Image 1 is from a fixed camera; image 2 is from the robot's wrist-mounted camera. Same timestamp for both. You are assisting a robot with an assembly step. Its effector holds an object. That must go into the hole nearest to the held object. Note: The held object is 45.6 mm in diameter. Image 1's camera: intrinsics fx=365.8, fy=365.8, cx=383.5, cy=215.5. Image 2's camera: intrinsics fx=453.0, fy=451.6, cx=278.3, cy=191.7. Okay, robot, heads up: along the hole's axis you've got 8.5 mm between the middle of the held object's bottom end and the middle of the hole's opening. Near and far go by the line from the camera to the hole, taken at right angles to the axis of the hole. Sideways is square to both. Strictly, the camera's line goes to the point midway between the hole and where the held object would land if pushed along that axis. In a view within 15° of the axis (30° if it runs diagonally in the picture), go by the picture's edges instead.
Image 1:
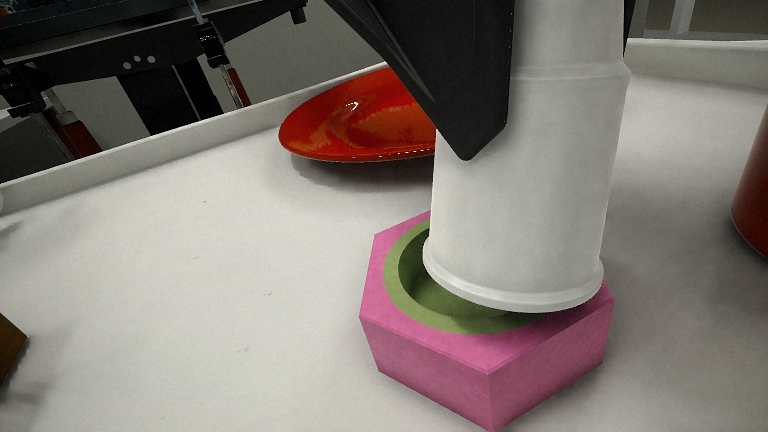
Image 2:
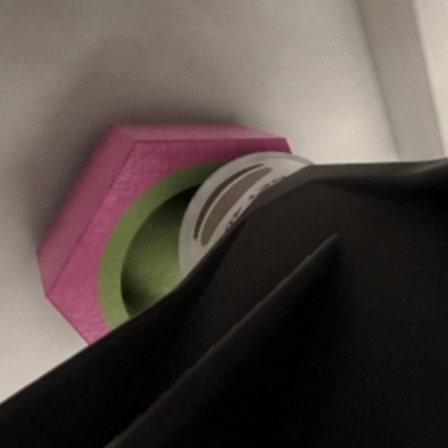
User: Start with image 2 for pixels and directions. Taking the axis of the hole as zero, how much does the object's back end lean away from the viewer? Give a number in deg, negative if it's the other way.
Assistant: -14
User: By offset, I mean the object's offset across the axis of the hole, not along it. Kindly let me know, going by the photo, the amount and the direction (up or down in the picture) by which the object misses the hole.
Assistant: Up, 14.3 mm
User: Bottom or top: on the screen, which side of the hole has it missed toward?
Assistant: top
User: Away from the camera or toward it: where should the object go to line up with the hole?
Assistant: Toward it
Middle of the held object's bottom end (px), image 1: (506, 260)
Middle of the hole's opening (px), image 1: (470, 259)
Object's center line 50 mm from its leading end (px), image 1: (529, 62)
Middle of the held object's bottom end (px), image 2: (269, 241)
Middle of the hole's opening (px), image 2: (213, 268)
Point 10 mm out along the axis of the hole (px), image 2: (229, 284)
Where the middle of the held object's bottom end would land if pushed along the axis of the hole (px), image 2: (253, 230)
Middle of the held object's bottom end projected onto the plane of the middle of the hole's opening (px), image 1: (507, 282)
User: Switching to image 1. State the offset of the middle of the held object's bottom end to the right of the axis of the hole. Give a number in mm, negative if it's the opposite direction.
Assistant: 10.0
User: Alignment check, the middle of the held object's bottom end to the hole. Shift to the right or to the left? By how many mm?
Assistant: Left, 10.0 mm
